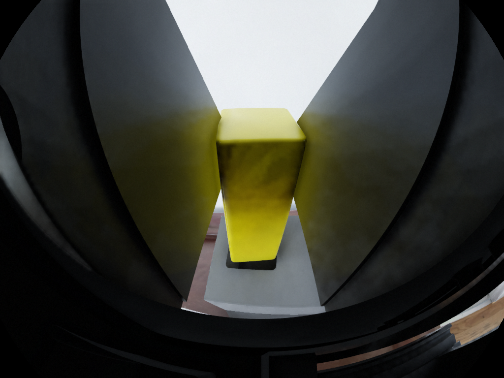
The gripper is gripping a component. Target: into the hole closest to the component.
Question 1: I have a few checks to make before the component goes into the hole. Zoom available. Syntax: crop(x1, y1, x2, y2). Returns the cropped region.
crop(140, 60, 380, 300)
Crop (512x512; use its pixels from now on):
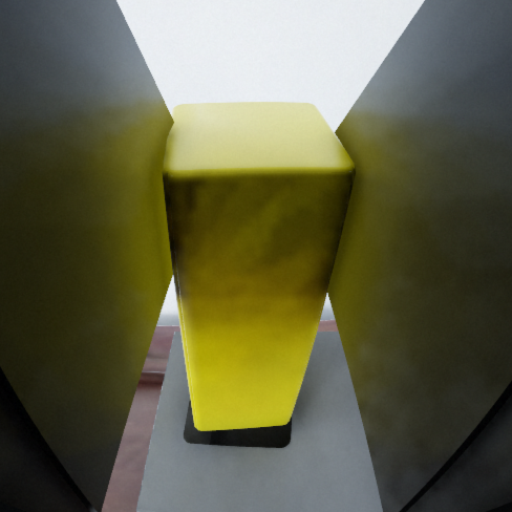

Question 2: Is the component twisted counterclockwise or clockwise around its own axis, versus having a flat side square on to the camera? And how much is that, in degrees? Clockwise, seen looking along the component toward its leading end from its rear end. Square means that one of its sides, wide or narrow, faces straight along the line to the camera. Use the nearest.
8° counterclockwise

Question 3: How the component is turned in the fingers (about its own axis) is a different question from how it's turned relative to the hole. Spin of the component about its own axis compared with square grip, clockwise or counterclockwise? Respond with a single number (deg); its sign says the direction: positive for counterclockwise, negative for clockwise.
7

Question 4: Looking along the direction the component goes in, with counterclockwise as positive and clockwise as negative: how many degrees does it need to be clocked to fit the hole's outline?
-12°

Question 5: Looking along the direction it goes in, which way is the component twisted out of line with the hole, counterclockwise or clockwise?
It's twisted 12° counterclockwise out of line.
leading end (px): (238, 388)
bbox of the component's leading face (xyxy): [191, 348, 291, 432]
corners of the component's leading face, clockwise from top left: (191, 353), (277, 348), (291, 425), (194, 432)
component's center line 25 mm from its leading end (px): (241, 338)
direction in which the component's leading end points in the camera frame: [-0.03, 0.71, 0.70]
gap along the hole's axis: 5.8 mm
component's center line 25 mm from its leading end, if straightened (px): (223, 343)
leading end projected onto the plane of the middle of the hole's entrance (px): (241, 396)
